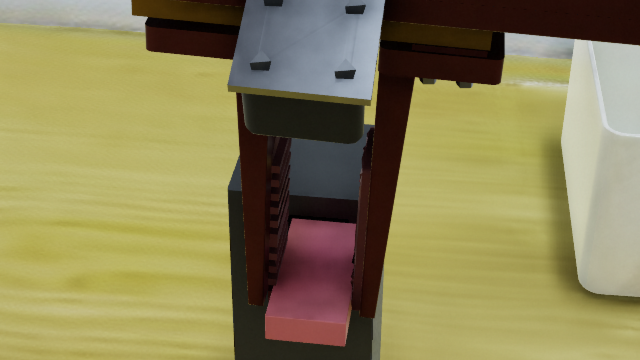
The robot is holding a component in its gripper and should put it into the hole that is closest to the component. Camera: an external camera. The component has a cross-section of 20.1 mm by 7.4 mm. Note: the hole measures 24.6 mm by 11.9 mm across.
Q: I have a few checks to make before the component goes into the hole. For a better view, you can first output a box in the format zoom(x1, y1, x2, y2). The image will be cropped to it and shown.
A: zoom(220, 100, 480, 360)
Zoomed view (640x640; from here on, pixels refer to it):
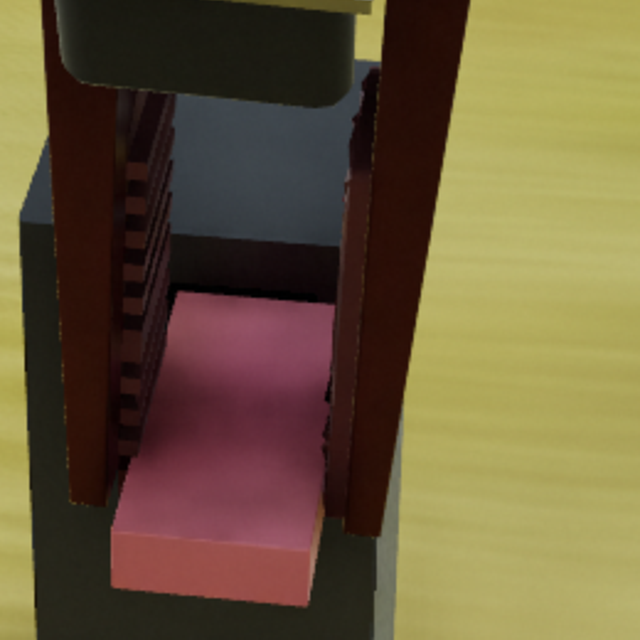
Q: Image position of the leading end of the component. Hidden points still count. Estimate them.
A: (264, 324)
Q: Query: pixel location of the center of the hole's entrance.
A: (209, 328)
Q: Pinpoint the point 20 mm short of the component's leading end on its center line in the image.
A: (241, 426)
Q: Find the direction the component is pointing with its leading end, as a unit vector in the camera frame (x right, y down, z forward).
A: [0.13, -0.51, 0.85]
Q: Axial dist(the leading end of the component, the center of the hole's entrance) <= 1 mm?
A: yes
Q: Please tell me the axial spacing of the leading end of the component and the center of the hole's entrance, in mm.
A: 0.6
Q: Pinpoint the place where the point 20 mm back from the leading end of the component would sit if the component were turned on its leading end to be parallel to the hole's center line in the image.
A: (241, 431)
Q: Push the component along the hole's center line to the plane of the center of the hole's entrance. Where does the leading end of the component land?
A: (265, 321)
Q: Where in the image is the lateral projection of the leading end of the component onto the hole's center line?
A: (208, 331)
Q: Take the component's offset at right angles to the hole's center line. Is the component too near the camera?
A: Yes
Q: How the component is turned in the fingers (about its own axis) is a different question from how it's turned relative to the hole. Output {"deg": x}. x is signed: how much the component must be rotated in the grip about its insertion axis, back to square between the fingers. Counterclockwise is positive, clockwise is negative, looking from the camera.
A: {"deg": -2}
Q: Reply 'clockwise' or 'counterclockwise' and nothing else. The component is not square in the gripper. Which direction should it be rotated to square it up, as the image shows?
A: clockwise
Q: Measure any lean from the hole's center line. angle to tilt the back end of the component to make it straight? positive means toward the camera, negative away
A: -2°
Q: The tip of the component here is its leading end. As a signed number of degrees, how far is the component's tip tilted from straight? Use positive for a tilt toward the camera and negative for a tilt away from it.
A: -2°
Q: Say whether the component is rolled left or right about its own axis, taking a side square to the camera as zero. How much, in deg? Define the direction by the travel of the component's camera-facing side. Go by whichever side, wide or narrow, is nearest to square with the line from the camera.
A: 9 deg left
